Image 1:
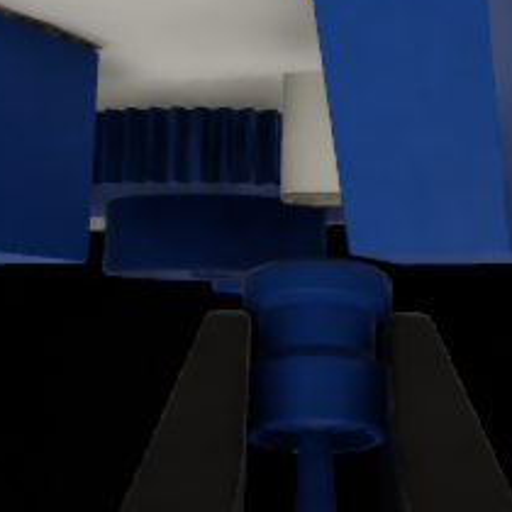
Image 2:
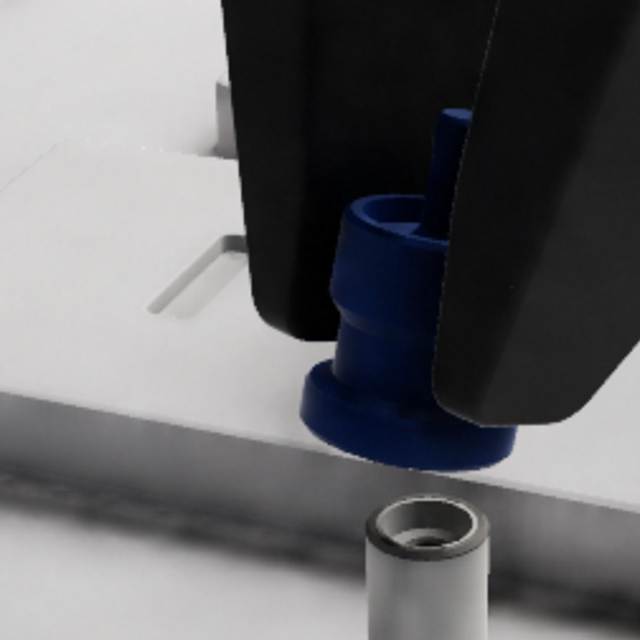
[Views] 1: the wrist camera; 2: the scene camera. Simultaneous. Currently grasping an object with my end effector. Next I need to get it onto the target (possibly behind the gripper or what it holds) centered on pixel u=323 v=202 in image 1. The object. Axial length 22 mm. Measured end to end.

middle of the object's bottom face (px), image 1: (317, 279)
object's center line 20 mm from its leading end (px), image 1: (315, 494)
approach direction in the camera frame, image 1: [0.01, -0.97, 0.23]
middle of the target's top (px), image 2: (426, 522)
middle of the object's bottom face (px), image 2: (404, 435)
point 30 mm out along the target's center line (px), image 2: (423, 120)
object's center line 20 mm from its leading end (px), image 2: (459, 149)
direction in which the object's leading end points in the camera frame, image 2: [-0.12, 0.93, 0.36]
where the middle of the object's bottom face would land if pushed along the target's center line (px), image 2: (405, 528)
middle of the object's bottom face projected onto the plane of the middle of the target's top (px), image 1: (318, 204)

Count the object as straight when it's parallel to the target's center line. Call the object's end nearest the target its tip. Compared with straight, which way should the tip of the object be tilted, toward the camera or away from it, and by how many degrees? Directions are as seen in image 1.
Toward the camera, 15.4°

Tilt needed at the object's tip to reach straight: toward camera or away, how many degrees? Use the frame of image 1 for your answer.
Toward, 15.4°

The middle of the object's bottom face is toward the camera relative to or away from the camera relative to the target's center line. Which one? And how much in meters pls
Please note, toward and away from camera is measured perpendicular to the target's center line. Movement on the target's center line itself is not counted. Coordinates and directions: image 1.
away, 0.002 m

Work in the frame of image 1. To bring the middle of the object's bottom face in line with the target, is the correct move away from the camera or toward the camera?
toward

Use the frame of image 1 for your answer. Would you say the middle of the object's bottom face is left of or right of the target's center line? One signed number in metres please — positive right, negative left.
0.000

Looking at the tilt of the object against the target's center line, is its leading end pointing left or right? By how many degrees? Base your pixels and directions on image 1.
left, 0.2°

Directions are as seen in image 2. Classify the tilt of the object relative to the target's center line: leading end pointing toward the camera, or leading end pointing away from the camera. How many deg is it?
toward, 11.1°

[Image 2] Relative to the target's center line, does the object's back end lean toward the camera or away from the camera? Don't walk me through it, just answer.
away
